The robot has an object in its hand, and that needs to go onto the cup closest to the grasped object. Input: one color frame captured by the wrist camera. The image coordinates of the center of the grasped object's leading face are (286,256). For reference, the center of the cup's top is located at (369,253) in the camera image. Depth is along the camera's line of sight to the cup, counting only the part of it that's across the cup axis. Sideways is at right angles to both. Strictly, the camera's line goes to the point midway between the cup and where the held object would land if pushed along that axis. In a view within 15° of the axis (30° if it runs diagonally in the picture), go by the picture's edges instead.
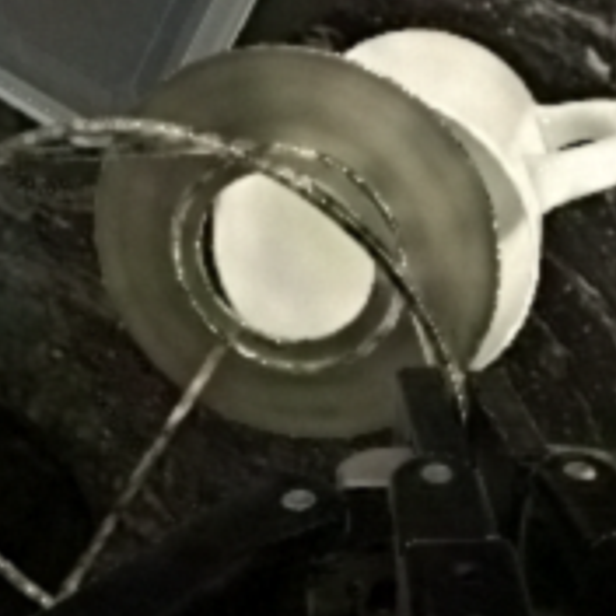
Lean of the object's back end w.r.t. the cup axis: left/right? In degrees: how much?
Left, 1 deg

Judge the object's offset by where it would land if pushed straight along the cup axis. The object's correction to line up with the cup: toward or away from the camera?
Toward

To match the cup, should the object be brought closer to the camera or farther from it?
Closer

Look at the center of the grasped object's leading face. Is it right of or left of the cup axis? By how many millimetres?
Left, 16.1 mm

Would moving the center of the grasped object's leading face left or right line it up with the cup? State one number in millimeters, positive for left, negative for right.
-16.1

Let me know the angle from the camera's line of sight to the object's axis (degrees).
29 deg

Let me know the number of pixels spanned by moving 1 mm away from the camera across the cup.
3.9

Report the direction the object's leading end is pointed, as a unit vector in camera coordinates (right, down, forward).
[0.30, -0.43, 0.85]

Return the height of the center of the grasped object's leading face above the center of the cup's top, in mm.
3.7 mm

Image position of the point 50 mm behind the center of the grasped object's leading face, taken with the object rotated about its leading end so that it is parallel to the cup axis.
(214,359)

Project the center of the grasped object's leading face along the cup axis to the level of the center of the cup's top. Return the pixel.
(291,249)

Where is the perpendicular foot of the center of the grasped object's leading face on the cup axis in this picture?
(366,259)
